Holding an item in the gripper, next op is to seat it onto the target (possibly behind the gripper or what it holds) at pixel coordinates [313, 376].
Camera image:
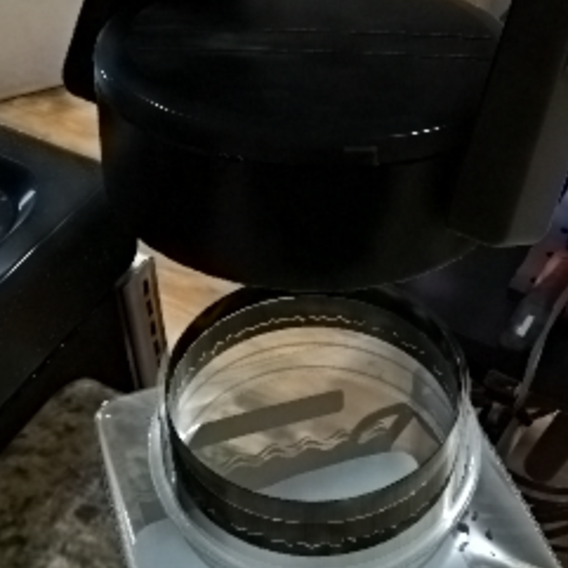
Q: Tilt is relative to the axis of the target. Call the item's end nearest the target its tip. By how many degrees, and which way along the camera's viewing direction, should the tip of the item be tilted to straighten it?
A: 6.4° away from the camera
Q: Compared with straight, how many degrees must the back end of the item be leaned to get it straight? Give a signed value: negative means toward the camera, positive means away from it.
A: -6.4°
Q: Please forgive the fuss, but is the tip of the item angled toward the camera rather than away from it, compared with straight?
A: Yes
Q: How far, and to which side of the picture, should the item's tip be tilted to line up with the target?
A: 2.2° to the right
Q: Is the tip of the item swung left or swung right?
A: It's swung left.
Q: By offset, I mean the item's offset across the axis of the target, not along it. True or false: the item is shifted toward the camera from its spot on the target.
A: False
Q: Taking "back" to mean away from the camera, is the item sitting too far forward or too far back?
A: too far back
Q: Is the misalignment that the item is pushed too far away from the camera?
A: Yes
